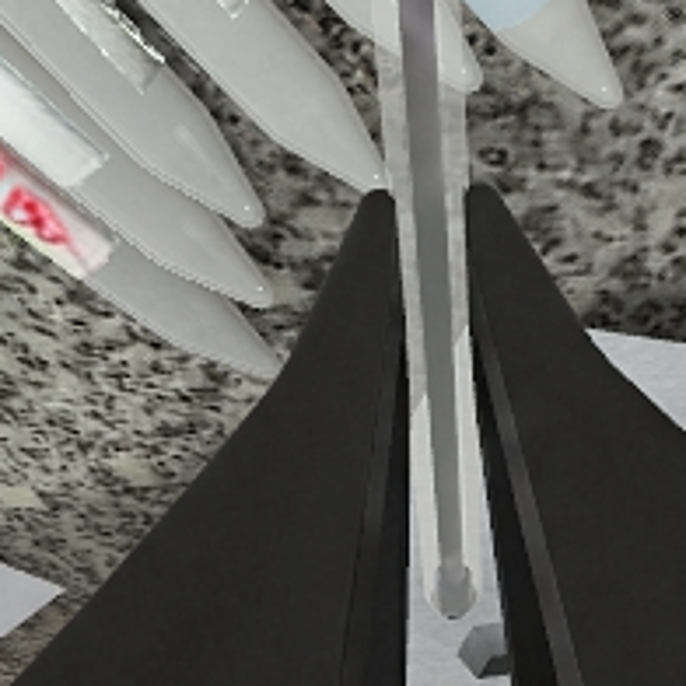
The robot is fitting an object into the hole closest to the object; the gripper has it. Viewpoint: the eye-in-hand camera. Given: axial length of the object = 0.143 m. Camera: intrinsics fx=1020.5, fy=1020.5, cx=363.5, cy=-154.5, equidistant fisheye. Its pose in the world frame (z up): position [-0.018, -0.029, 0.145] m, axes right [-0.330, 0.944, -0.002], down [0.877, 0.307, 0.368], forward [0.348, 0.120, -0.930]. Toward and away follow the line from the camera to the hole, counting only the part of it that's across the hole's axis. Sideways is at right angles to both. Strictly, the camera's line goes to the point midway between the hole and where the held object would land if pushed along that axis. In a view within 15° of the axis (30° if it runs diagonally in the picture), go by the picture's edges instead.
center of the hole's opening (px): [493, 649]
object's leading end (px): [453, 603]
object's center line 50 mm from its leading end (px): [441, 386]
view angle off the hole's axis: 24.5°
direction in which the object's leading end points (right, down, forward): [0.08, 0.96, 0.27]
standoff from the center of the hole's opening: 13.9 mm
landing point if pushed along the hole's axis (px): [472, 636]
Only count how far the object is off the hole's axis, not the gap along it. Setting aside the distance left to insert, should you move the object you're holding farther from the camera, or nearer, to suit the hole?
Nearer
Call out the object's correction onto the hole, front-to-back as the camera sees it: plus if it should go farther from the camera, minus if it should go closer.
-4.0 mm
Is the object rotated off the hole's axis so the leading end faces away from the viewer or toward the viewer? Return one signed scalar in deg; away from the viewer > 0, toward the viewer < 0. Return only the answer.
-1.5
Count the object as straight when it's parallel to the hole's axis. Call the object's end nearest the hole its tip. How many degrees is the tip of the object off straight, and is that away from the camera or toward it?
1.5°, toward the camera
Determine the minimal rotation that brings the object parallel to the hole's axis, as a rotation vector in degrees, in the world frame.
[-3, 5, 11]
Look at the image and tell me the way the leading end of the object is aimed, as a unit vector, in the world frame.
[0.91, 0.41, 0.10]
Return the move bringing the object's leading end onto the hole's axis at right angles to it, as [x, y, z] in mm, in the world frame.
[-1.7, 2.5, 3.1]
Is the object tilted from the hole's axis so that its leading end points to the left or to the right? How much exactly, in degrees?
left, 12.5°
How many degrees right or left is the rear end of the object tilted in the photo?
12.5° right.
